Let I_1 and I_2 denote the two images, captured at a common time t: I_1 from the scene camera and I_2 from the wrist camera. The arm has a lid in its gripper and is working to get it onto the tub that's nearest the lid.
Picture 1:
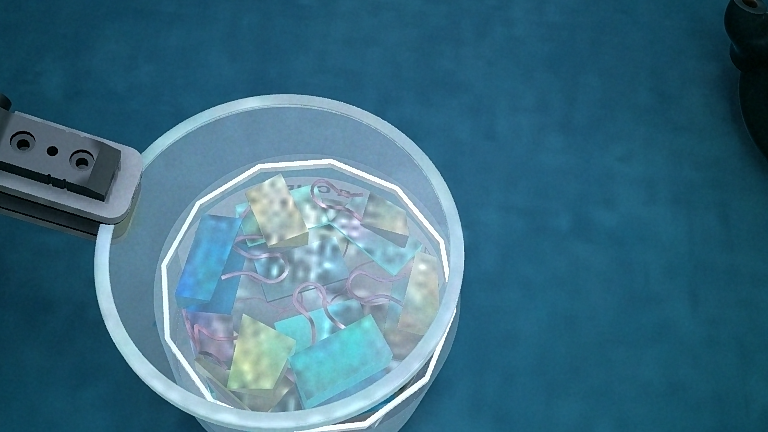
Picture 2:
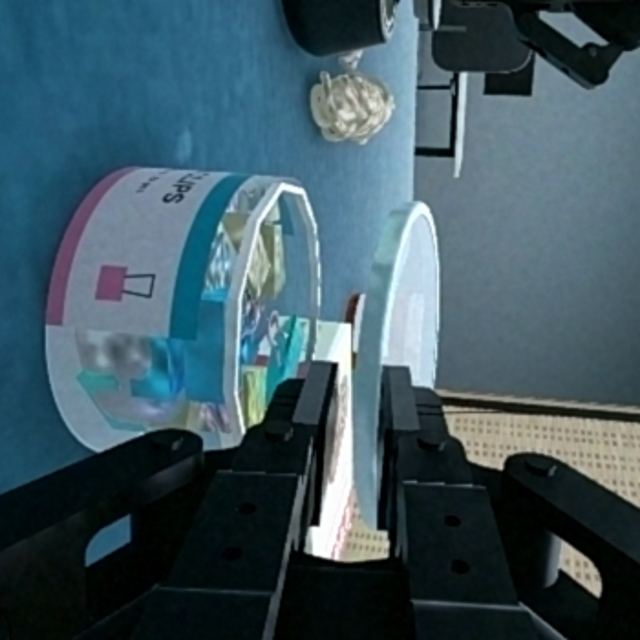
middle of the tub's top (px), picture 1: (308, 290)
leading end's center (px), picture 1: (281, 254)
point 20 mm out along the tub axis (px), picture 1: (310, 266)
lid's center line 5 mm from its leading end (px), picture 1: (280, 246)
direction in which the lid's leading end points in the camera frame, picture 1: [-0.03, 0.46, 0.89]
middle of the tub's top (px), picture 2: (286, 326)
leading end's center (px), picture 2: (396, 361)
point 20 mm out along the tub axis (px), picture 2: (344, 331)
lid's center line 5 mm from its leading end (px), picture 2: (411, 362)
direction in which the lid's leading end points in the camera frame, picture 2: [-0.97, -0.06, 0.22]
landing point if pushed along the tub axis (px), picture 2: (279, 351)
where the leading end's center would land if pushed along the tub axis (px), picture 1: (280, 301)
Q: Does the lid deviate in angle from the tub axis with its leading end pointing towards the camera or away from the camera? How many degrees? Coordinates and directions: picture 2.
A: 5 degrees away
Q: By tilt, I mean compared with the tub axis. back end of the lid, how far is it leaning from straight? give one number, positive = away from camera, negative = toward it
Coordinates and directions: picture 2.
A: -5°
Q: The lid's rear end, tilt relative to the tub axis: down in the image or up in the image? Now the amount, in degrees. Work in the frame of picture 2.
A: 1 degree down
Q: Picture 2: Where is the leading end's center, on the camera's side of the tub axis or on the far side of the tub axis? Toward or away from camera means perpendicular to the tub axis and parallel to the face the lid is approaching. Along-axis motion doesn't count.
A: camera's side
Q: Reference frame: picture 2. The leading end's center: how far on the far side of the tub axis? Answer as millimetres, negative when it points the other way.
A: -5.2
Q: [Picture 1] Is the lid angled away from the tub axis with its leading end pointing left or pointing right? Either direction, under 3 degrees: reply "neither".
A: right
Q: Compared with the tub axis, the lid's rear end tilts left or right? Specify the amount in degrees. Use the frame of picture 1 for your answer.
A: 5 degrees left
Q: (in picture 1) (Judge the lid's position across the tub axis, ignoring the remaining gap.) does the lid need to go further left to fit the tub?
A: no
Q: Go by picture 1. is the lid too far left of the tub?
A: yes
